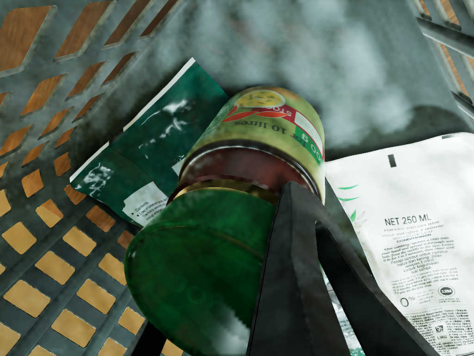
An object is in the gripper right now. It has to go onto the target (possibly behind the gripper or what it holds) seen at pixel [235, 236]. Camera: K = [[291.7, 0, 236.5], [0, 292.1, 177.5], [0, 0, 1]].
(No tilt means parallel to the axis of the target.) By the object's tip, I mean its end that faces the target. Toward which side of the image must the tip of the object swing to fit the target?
Left
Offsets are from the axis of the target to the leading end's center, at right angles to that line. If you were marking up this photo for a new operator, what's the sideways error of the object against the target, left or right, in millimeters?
Right, 2.6 mm
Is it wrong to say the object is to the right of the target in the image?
No
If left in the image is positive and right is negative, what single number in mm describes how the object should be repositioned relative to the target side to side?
+2.6 mm
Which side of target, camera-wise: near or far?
Far.
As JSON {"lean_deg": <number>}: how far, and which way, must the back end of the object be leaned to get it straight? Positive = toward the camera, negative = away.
{"lean_deg": -7}
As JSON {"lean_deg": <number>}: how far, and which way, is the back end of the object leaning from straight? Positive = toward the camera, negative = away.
{"lean_deg": 7}
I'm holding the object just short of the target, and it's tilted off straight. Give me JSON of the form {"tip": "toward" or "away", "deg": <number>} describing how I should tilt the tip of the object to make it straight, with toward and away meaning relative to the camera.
{"tip": "toward", "deg": 7}
